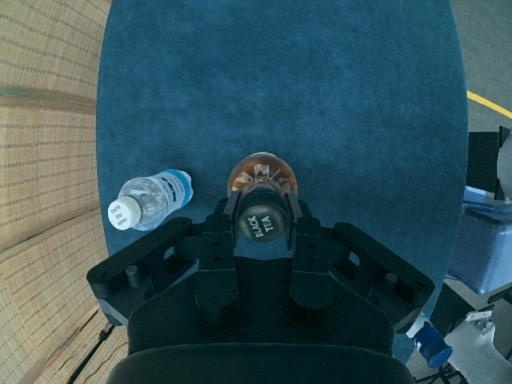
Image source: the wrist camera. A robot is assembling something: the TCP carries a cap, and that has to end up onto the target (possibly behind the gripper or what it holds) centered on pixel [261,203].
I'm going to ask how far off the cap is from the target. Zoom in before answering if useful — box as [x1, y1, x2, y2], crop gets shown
[230, 160, 330, 260]
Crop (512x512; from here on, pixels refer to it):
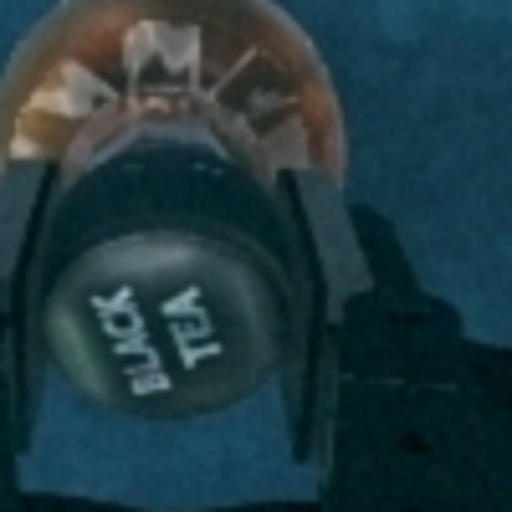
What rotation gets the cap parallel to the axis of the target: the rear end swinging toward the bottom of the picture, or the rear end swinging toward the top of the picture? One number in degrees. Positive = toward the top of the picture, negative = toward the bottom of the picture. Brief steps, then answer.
Leading end at (167, 249)
10 mm back along its center line: (166, 299)
If it were straight, that would be at (167, 271)
The difference has a component of 29.7 px toward the bottom of the picture
At about 8.23 px/mm, that's 29.7 / 8.23 = 3.6 mm
Its rear end leans asin(3.6 / 10) = 21° that way, so its leading end points toward the top of the picture
Answer: 21
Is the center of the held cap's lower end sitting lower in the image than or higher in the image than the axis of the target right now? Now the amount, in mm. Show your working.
Leading end at (167, 249), target at (163, 223)
Gap along the axis ≈ 12.9 mm
Pushed straight on, it lands at (167, 225)
Its miss has a component of 1.4 px toward the bottom of the picture
Scale that way ≈ 7.24 px/mm
Offset = 1.4 / 7.24 = 0.2 mm
Answer: 0.2 mm lower
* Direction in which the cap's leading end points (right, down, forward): [0.03, -0.53, 0.85]
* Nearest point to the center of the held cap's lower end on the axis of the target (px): (162, 248)
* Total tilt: 21 degrees
